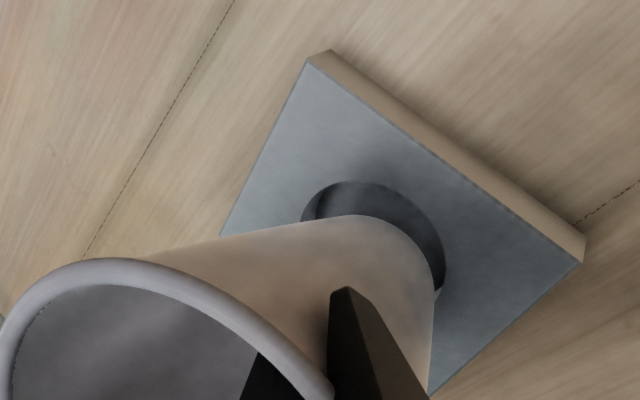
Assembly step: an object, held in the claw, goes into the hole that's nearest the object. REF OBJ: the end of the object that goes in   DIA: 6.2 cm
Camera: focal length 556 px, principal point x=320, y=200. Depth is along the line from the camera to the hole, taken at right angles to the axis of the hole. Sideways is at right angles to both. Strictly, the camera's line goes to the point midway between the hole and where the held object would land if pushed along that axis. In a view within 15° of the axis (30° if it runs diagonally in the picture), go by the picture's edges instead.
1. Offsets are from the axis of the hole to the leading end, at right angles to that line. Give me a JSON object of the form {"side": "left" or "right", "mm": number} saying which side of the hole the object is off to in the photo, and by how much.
{"side": "right", "mm": 6.1}

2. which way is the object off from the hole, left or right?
right

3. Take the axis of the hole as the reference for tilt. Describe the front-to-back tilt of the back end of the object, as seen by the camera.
Leaning toward the camera

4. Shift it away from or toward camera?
Toward

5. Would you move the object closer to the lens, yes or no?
Yes
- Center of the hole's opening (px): x=367, y=254
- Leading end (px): x=364, y=282
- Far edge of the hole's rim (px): x=331, y=299
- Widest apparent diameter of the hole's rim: 160 px
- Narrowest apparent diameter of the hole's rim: 126 px
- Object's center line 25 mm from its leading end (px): x=339, y=309
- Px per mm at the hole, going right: 2.5
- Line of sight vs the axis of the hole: 37 deg
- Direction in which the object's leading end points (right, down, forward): [0.42, -0.25, 0.87]
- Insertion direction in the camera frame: [0.46, -0.39, 0.80]
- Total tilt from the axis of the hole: 9 deg
